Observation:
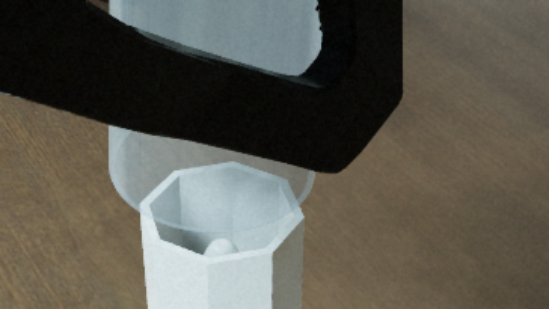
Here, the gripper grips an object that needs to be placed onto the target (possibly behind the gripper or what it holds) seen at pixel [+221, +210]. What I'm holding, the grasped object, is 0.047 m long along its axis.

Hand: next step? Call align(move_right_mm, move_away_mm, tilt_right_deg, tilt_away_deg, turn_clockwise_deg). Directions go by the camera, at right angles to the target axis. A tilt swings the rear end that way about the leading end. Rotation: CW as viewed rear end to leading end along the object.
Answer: align(1.2, -1.0, -4, 2, 0)
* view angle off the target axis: 52°
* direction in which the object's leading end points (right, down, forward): [-0.02, 0.70, 0.72]
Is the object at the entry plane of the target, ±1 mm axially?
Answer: no
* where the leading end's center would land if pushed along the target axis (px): (213, 206)
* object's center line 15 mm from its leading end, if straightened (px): (209, 81)
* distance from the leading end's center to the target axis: 1.6 mm
